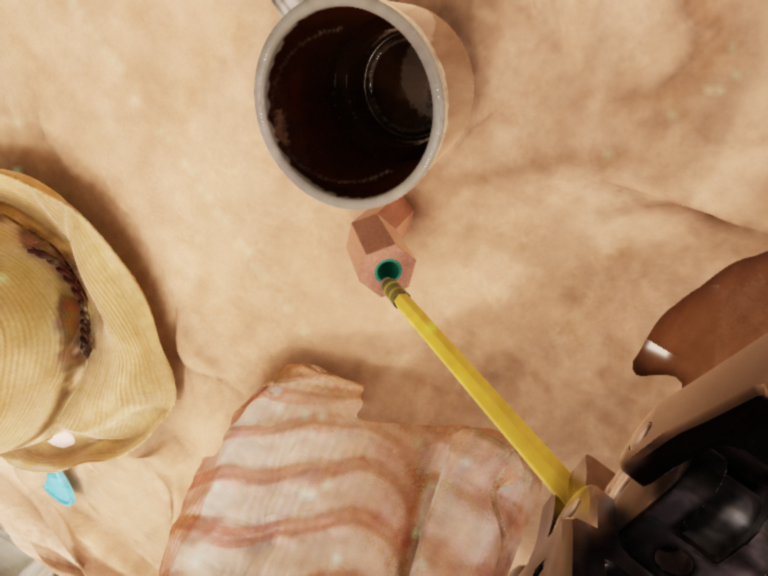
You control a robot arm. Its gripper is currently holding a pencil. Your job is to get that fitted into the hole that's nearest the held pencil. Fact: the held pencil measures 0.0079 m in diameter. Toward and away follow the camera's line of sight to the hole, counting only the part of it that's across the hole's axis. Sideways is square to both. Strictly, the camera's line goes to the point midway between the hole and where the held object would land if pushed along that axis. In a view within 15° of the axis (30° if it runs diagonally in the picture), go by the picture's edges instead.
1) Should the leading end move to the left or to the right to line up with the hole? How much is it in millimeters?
right, 3.0 mm

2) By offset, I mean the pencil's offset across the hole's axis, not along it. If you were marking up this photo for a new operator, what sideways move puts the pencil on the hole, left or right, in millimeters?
Right, 3.0 mm

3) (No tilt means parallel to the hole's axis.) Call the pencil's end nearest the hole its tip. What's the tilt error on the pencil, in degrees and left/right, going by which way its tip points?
8.1° left
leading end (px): (386,282)
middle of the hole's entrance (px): (388,271)
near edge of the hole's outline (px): (383,262)
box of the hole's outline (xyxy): [377, 261, 399, 281]
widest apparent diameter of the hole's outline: 23 px
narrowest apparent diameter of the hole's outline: 19 px
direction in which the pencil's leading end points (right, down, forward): [-0.36, -0.43, 0.83]
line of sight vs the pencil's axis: 33.8°
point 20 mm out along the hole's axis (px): (399,292)
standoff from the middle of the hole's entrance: 9.8 mm
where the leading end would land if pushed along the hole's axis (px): (381,272)
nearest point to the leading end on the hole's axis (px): (393,281)
